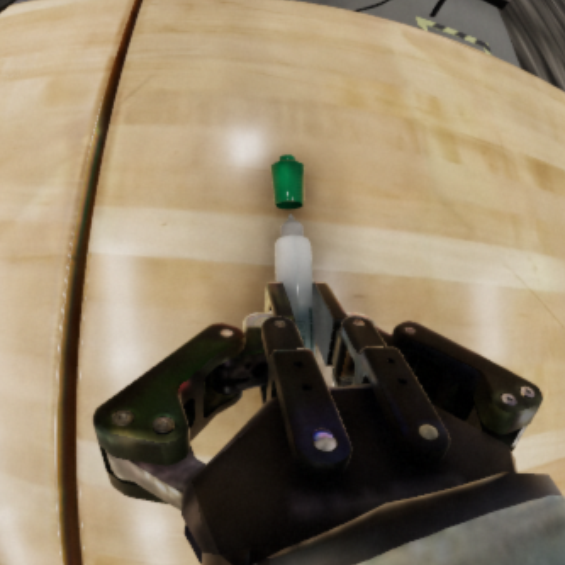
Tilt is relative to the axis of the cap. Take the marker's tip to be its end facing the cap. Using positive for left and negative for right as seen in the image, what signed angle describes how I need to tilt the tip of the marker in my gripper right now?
-2°

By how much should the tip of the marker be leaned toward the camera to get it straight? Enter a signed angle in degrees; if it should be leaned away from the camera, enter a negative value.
11°

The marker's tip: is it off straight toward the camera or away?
Away, by 11°.

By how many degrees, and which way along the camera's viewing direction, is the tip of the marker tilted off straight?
11° away from the camera
